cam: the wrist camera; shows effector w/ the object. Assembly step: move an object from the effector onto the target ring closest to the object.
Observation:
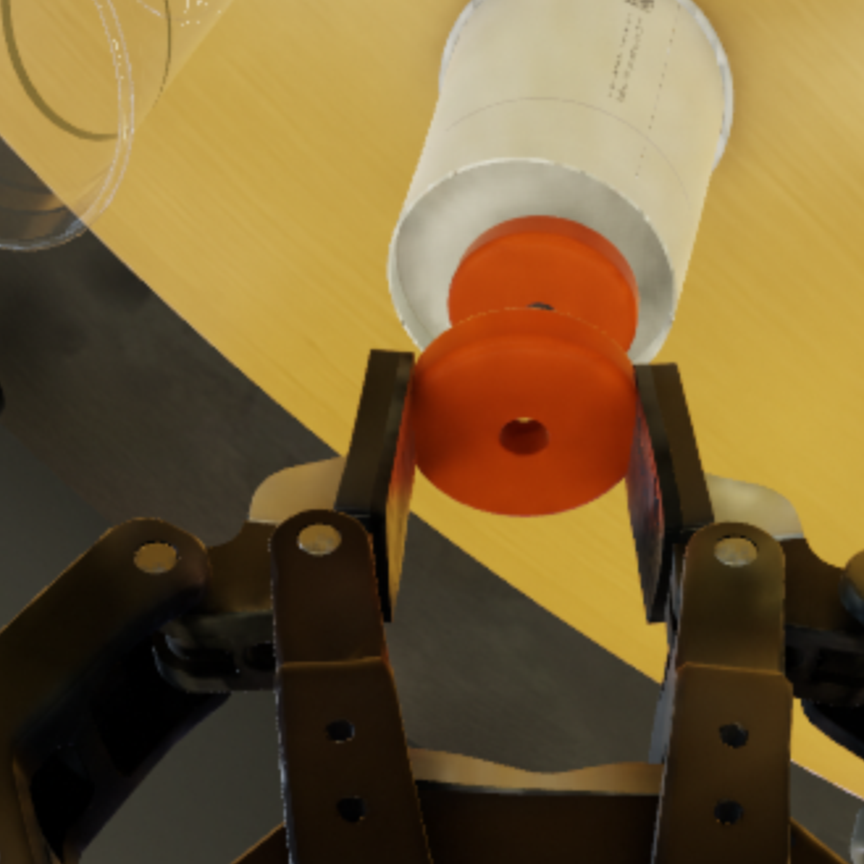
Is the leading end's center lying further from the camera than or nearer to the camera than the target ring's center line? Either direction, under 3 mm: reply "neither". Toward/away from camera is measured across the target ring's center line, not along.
nearer
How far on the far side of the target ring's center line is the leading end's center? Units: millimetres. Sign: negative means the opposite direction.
-8.1
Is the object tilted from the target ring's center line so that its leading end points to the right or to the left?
left
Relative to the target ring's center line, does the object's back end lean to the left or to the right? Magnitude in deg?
9 degrees right
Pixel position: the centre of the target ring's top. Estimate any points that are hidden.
x=539, y=320
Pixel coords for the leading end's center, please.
x=524, y=398
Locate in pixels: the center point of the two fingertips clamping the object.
x=523, y=404
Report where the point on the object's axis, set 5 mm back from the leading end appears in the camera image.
x=524, y=418
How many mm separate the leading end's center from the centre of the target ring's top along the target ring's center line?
34.4 mm
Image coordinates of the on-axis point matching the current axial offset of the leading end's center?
x=510, y=433
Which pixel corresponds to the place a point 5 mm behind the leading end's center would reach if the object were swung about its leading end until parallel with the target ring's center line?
x=519, y=417
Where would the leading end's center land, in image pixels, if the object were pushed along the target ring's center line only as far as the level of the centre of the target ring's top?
x=552, y=287
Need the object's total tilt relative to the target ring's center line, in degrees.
9
